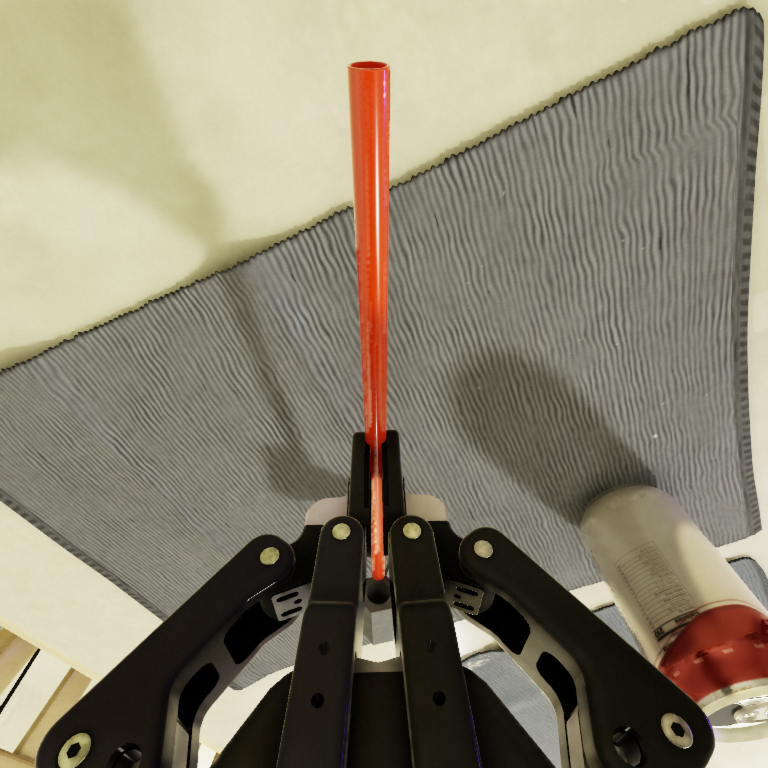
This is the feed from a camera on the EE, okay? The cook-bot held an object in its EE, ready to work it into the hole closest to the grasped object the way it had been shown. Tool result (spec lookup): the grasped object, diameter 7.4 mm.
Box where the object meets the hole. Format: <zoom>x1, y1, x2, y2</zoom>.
<zoom>320, 530, 420, 630</zoom>
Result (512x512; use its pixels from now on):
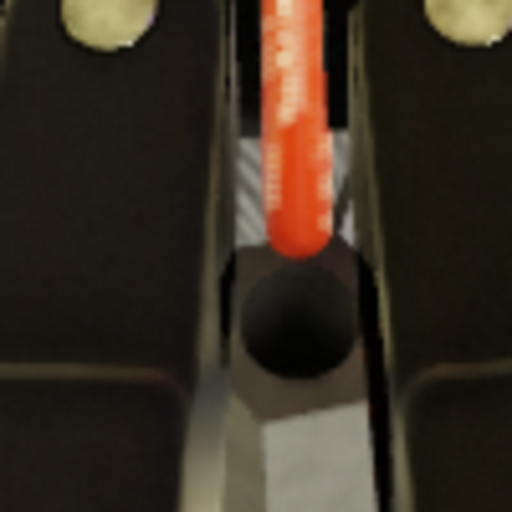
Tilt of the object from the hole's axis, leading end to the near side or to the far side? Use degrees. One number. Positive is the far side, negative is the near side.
14.6
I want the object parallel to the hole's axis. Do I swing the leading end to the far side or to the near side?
Near side
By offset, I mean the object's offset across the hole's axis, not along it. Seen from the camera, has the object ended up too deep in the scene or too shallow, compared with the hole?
Too deep
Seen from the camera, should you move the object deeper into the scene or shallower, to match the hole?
Shallower
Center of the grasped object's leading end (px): (298, 223)
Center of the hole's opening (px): (300, 321)
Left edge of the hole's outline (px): (239, 324)
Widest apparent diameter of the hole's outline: 122 px
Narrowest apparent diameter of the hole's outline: 113 px
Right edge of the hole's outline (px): (360, 318)
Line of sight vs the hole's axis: 32.6 degrees
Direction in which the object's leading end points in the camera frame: [0.00, 0.70, 0.72]
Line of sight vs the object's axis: 20.1 degrees
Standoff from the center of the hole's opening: 3.4 mm
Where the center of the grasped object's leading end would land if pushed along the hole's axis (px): (298, 242)
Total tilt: 14.6 degrees
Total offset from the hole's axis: 9.2 mm
